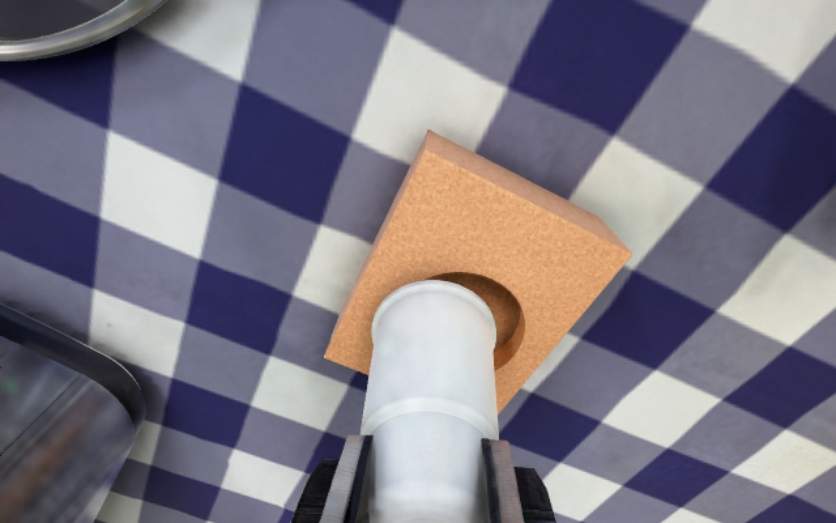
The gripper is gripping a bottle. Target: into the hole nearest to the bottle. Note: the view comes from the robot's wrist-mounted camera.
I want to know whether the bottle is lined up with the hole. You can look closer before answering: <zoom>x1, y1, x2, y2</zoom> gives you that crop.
<zoom>270, 83, 710, 523</zoom>
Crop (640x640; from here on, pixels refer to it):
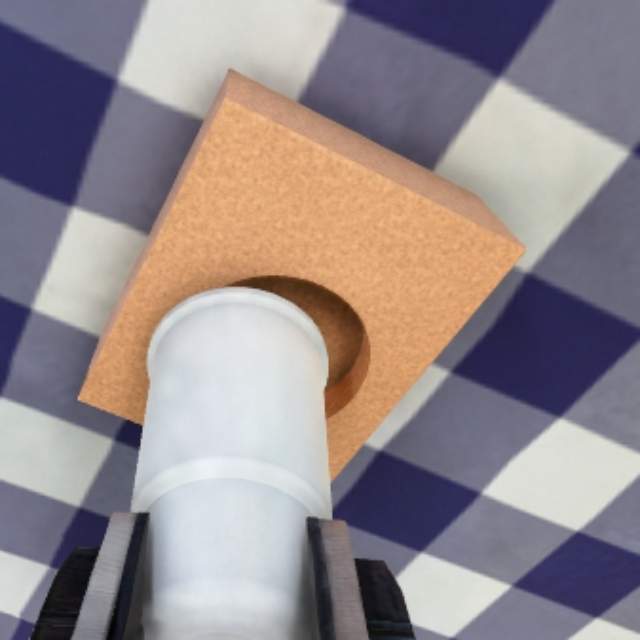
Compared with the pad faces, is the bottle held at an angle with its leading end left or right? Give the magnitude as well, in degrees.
0 degrees
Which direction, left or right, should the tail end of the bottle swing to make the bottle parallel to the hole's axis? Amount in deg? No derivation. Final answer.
Right, 1 degree
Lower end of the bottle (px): (237, 362)
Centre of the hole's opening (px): (271, 360)
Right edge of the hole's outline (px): (370, 359)
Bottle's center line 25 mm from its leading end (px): (234, 433)
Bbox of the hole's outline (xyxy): [175, 275, 370, 432]
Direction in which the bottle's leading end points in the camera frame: [0.06, -0.48, 0.88]
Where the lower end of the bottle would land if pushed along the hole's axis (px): (237, 357)
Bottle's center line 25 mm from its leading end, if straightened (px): (235, 433)
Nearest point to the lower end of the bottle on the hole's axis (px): (272, 364)
